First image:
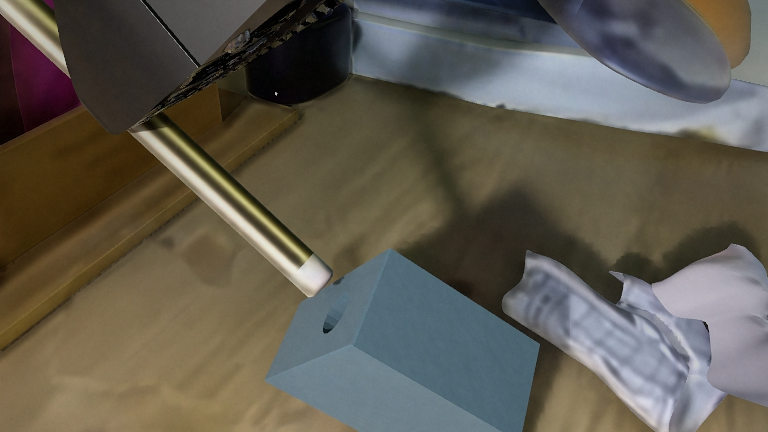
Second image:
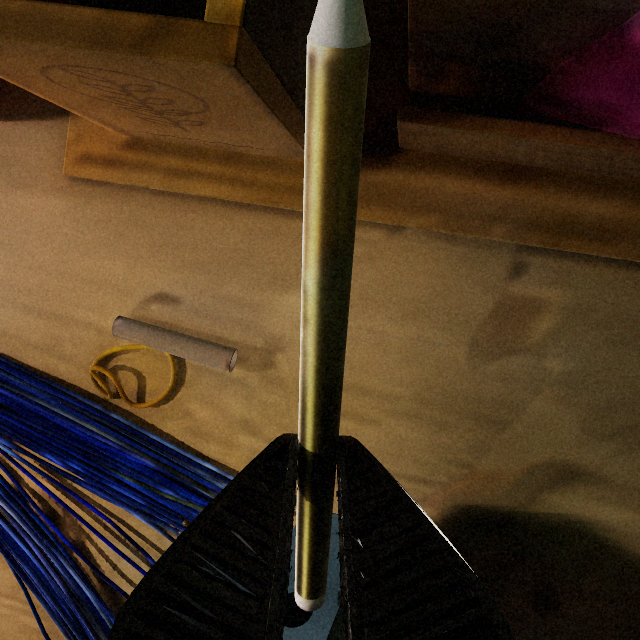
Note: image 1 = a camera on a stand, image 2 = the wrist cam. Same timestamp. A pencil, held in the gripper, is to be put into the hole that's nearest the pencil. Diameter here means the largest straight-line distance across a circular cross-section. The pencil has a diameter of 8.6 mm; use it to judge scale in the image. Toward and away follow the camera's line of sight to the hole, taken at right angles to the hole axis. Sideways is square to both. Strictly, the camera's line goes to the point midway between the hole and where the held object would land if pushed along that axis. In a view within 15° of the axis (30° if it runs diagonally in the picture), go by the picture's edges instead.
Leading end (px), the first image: (323, 285)
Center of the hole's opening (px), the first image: (336, 312)
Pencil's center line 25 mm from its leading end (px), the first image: (243, 212)
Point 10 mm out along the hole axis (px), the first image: (299, 290)
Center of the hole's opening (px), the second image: (295, 609)
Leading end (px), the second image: (310, 597)
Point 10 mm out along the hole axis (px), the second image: (286, 589)
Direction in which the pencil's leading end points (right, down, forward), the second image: [-0.04, 0.77, 0.64]
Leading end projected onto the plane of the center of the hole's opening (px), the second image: (313, 607)
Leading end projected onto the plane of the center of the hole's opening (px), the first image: (340, 296)
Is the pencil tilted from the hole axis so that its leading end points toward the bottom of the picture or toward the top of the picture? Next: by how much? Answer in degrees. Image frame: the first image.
Down, 12 degrees
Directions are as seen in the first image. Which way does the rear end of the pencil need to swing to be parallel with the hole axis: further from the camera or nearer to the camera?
Nearer
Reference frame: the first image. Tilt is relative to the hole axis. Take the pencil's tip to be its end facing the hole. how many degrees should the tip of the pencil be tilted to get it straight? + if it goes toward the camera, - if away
-8°
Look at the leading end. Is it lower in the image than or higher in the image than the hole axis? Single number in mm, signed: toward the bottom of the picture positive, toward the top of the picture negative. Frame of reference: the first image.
-4
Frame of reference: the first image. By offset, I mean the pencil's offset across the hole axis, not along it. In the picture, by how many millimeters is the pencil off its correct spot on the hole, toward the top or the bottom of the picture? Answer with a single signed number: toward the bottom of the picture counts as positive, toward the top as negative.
-4 mm
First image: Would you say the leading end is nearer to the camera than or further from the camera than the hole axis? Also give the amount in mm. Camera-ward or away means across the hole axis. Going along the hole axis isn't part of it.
Further, 4 mm
